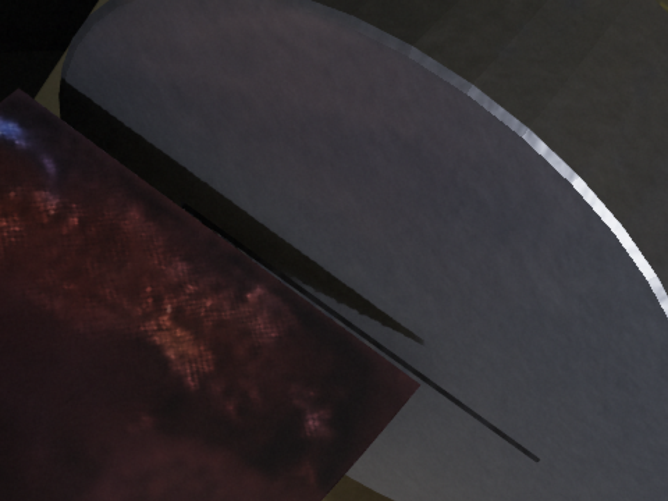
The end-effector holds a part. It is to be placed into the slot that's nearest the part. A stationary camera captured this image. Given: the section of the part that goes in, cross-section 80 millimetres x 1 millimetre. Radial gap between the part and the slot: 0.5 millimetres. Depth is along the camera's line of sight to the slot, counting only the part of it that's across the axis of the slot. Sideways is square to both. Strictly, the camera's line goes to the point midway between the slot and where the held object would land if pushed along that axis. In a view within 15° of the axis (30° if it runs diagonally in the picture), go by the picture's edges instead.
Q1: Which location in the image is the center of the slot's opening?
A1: x=366, y=336

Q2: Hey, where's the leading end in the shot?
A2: x=227, y=241

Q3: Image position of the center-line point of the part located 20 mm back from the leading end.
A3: x=144, y=322

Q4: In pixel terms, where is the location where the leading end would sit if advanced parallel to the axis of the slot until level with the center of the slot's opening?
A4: x=253, y=215

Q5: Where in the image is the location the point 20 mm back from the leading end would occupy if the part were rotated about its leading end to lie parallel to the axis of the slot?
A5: x=146, y=322

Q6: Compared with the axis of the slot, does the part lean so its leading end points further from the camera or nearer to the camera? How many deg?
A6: 1° nearer

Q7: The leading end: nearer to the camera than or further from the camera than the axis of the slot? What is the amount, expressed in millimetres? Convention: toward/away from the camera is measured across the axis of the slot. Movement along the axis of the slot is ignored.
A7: 6.9 mm nearer

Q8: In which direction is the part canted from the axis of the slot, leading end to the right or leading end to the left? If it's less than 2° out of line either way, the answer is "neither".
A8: neither
